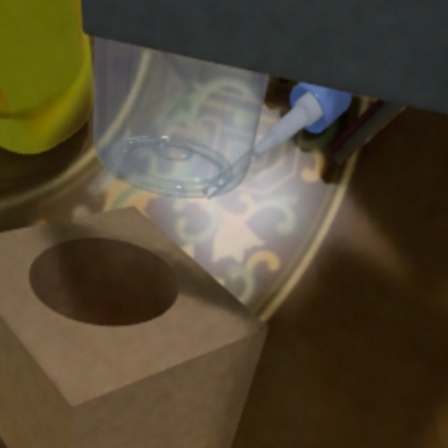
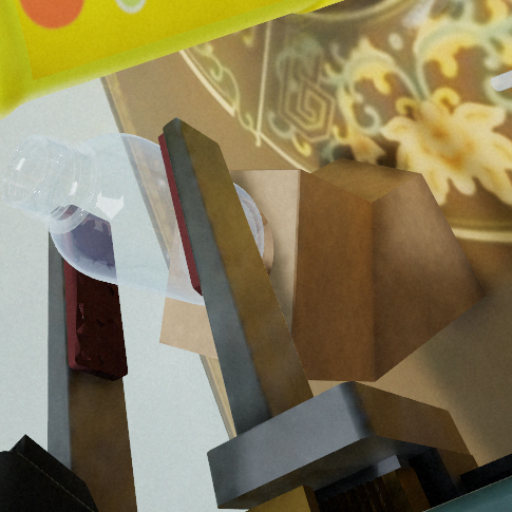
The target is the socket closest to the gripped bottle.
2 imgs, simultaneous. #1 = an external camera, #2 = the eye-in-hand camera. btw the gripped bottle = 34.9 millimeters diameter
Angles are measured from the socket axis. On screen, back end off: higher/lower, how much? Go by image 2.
Higher, 3°
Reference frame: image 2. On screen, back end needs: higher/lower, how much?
Lower, 3°
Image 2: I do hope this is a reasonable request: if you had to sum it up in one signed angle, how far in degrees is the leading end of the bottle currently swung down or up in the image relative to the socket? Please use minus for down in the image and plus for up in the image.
-3°
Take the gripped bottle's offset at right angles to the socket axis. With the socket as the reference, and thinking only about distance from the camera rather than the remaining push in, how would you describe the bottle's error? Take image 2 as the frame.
Closer to the camera than the target
